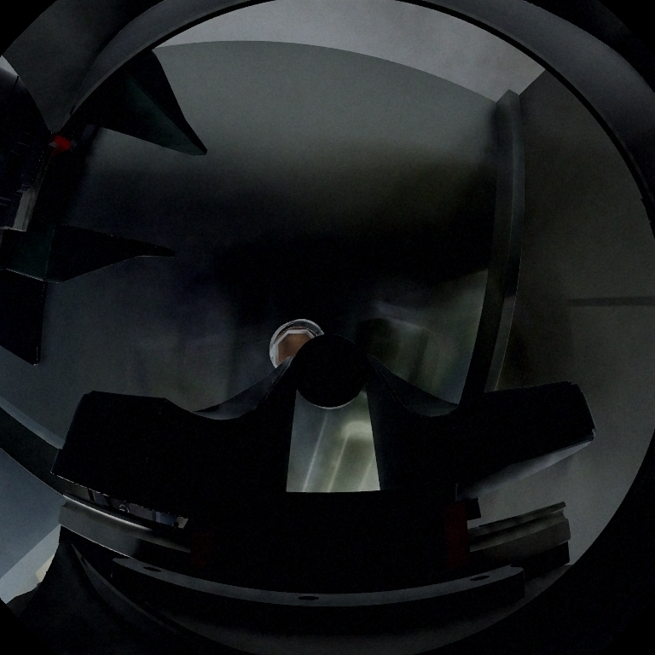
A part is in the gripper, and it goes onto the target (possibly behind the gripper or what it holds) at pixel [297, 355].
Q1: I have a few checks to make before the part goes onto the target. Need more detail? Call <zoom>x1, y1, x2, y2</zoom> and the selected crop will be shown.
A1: <zoom>230, 270, 420, 460</zoom>
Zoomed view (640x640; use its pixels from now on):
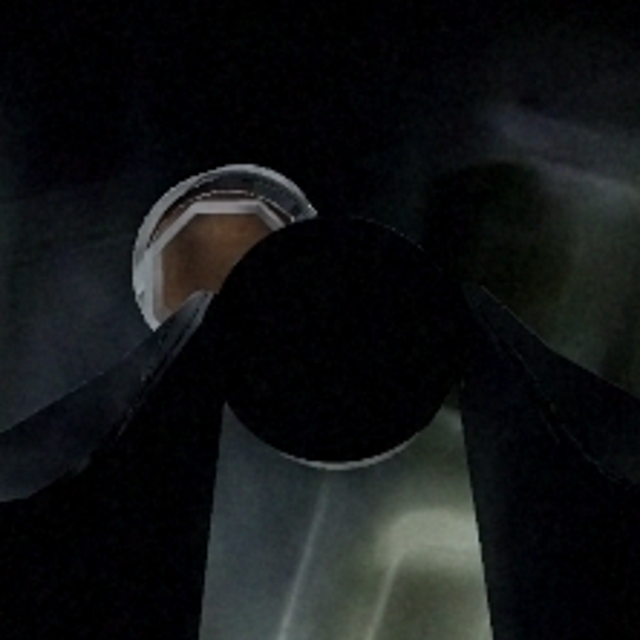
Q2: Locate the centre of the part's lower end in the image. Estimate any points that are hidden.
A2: (338, 354)
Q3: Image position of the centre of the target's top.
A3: (226, 286)
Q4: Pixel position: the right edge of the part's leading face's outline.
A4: (452, 350)
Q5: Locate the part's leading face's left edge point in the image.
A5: (223, 356)
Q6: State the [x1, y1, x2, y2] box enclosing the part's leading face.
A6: [224, 243, 452, 468]
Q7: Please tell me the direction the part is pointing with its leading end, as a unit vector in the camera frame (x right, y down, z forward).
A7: [0.04, 0.31, 0.95]
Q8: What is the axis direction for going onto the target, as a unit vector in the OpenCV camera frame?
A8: [-0.06, -0.05, 1.00]
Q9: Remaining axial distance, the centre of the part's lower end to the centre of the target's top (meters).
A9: Unclear from nearly end-on: roughly 0.008 to 0.027 m. A look from the side would help.
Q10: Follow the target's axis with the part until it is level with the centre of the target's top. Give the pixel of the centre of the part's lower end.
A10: (330, 332)
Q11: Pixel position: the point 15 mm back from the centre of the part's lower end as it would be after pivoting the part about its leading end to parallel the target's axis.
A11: (345, 375)
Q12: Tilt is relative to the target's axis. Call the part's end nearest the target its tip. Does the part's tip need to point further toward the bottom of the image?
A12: No
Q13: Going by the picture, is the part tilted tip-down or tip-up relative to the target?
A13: tip-down
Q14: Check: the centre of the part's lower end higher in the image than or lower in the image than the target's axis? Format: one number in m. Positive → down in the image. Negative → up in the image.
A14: 0.008
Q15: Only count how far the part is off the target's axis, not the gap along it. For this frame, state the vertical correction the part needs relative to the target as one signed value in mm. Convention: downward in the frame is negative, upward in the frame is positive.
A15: +8 mm
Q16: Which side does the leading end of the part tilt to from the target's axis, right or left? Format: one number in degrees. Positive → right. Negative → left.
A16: 5
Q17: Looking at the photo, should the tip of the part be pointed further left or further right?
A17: It should be pointed further left.
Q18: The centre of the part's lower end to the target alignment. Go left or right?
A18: left
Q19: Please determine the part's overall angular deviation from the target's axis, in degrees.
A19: 21°
